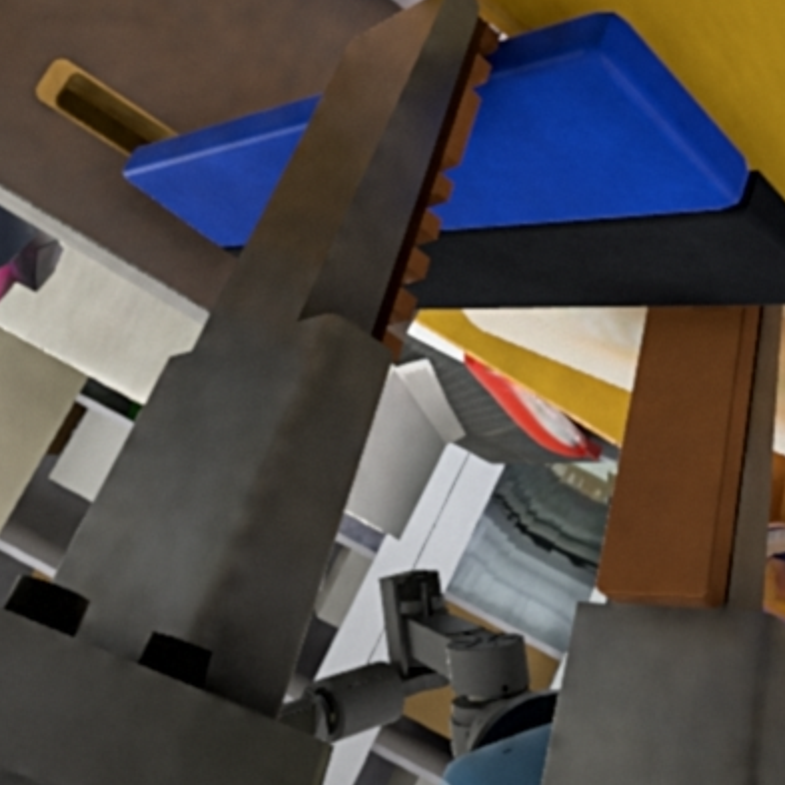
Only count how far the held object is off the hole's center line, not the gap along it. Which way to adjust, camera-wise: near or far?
Near.
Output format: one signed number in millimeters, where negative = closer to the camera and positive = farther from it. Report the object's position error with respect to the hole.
1.6
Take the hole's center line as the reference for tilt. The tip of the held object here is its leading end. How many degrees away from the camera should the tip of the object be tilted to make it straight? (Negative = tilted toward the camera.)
14°
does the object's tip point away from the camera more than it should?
no
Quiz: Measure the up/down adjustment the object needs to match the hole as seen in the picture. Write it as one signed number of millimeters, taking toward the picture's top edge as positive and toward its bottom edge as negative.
+15.1 mm
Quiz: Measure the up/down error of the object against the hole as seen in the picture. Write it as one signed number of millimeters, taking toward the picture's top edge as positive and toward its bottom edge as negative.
-15.1 mm
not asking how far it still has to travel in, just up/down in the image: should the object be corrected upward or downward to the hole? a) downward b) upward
b
